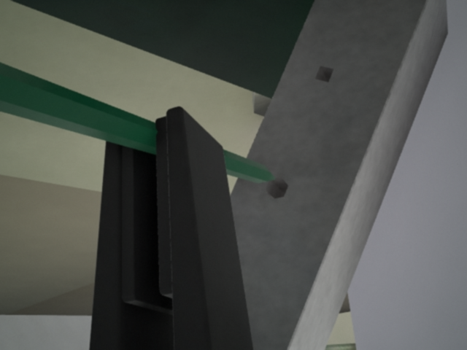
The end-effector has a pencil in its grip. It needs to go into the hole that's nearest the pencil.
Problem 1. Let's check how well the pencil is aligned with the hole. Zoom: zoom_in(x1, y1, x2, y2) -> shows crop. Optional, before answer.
zoom_in(240, 150, 340, 250)
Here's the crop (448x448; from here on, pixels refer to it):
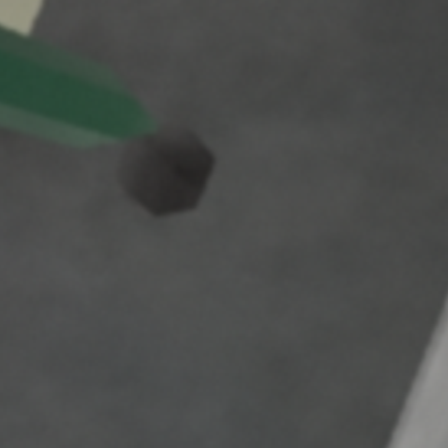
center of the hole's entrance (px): (163, 169)
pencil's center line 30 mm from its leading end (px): (45, 91)
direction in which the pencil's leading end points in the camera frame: [0.35, 0.10, 0.93]
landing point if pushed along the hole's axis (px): (160, 134)
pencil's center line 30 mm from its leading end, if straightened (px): (39, 18)
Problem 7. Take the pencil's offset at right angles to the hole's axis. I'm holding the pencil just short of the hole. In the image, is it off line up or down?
up
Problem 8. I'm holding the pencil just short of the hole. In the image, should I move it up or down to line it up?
down
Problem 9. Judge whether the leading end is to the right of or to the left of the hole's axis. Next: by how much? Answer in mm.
left, 0.2 mm
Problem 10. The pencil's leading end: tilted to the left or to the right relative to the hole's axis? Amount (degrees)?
0°
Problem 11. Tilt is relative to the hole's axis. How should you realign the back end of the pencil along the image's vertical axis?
Tilt it up
